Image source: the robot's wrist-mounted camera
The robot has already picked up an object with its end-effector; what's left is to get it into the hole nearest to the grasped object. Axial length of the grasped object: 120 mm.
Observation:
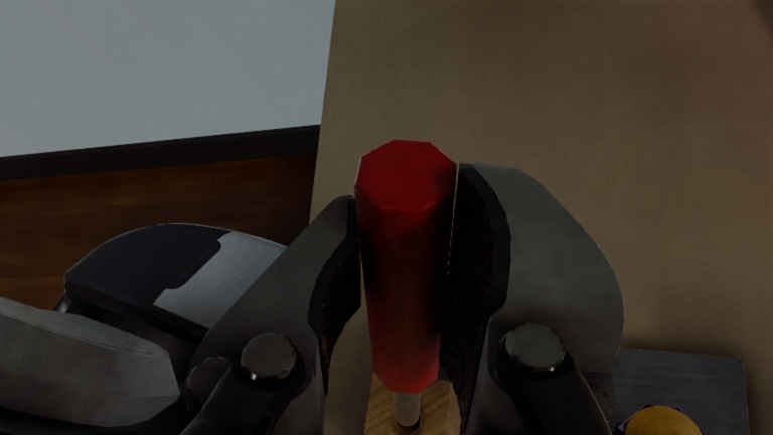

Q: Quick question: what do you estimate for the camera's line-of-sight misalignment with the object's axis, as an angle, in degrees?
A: 20.1
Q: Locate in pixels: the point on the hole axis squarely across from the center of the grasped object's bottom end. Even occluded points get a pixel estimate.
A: (396, 414)
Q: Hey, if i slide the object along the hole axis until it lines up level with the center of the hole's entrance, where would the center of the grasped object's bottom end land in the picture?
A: (415, 418)
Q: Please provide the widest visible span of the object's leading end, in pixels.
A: 25
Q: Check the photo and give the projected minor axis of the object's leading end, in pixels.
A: 24
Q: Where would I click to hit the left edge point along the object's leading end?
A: (394, 413)
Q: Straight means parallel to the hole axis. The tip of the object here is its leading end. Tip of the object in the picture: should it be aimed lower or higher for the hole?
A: higher
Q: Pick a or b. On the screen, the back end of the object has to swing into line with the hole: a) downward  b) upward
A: a
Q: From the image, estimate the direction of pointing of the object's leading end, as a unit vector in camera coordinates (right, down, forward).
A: [0.03, 0.63, 0.78]
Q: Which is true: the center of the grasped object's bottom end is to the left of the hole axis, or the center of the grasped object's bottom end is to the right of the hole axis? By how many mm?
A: 3.6 mm right
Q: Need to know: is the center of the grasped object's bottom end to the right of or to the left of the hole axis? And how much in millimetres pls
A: 3.6 mm right
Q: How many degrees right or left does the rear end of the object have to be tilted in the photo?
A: 12.6° left.
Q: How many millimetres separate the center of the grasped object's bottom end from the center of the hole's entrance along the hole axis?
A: Hard to tell when looking along the axis: about 0 to 21 mm. A side view would help.
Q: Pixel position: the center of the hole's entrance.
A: (405, 418)
